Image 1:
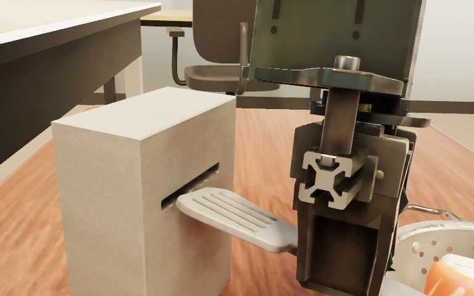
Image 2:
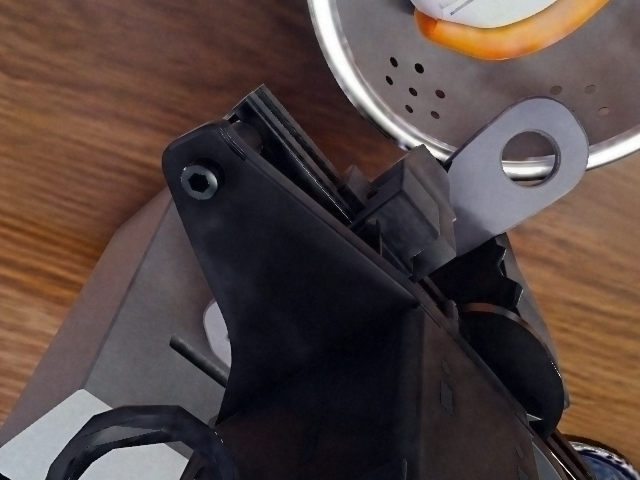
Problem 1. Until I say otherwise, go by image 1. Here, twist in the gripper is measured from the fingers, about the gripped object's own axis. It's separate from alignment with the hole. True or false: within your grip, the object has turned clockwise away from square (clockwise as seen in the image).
True
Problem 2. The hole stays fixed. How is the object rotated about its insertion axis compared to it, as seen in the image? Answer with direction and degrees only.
clockwise 17 degrees
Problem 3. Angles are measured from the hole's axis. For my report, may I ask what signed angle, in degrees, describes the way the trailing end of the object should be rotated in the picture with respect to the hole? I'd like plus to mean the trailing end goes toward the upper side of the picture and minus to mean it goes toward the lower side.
+12°
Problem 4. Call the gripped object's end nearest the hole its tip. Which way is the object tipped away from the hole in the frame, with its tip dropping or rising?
rising
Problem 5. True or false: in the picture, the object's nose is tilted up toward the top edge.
True
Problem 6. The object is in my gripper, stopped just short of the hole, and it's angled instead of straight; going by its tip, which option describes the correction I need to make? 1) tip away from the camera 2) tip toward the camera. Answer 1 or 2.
1
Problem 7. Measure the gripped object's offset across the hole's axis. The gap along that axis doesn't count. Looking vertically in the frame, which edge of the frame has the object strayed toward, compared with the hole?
The bottom edge
